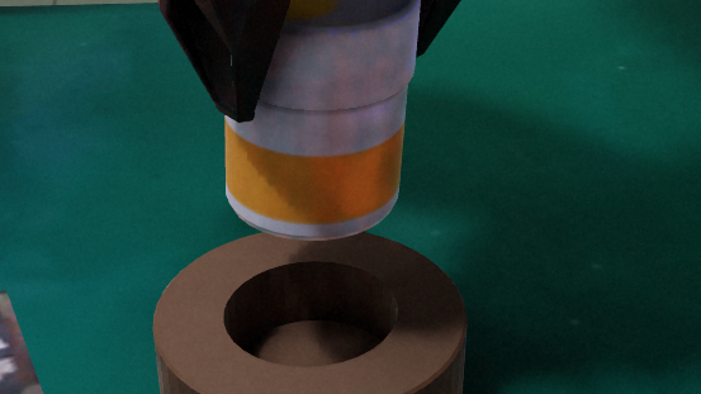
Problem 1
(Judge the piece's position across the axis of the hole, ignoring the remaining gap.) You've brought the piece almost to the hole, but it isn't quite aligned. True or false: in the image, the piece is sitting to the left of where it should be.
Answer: False
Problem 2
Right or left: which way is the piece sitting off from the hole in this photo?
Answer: right
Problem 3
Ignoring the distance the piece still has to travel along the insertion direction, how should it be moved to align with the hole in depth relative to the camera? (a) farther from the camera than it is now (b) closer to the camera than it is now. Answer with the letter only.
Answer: b
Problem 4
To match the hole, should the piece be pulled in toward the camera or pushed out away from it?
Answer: Pulled in
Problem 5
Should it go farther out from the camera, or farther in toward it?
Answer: Farther in toward the camera, 6.2 mm.
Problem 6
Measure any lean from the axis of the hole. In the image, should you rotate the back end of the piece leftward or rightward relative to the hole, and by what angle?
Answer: Leftward, 2°
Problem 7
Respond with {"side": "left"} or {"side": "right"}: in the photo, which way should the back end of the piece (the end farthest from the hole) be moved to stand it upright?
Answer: {"side": "left"}
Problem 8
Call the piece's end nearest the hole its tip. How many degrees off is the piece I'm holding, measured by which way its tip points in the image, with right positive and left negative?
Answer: -2°
